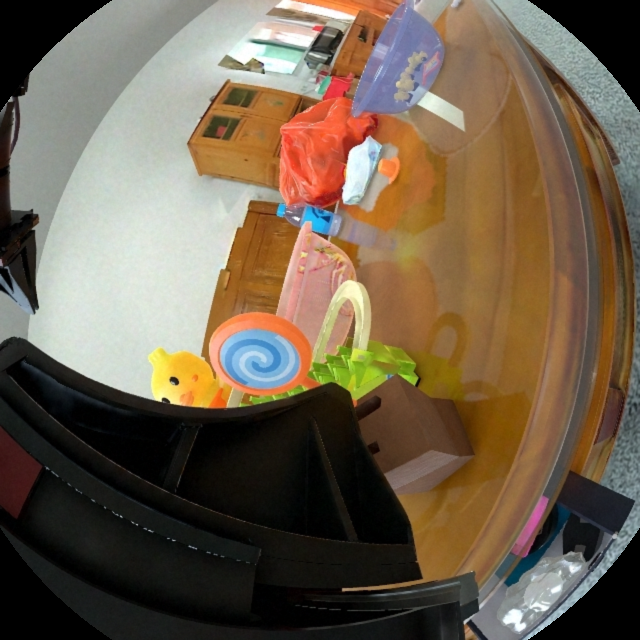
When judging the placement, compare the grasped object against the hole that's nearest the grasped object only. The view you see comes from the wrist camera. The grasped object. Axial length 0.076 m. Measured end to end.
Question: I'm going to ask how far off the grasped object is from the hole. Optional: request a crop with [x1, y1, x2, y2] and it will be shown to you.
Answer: [180, 250, 420, 490]
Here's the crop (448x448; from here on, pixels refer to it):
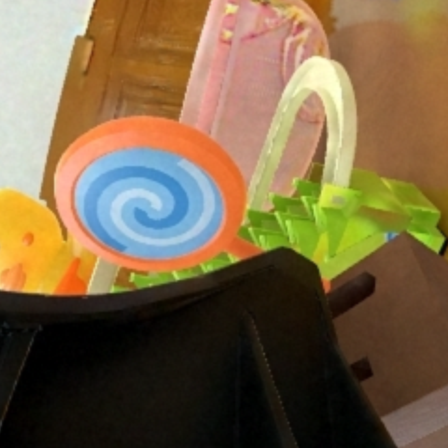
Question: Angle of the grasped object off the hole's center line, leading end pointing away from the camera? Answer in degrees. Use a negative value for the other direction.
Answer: -10
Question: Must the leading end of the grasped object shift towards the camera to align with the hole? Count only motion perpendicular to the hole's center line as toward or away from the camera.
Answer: yes
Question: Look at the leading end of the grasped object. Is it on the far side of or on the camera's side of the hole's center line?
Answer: far side
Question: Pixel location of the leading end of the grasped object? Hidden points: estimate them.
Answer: (327, 288)
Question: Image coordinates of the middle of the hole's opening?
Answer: (338, 301)
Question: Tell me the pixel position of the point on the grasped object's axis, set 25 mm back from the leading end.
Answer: (253, 254)
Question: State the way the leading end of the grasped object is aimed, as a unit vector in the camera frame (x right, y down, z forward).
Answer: [0.77, 0.49, 0.40]
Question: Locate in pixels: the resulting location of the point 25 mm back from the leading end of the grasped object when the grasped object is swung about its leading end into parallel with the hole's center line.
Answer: (263, 260)
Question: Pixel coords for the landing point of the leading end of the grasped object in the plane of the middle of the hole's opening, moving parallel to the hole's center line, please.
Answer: (331, 291)
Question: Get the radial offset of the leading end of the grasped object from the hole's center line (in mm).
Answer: 4.1
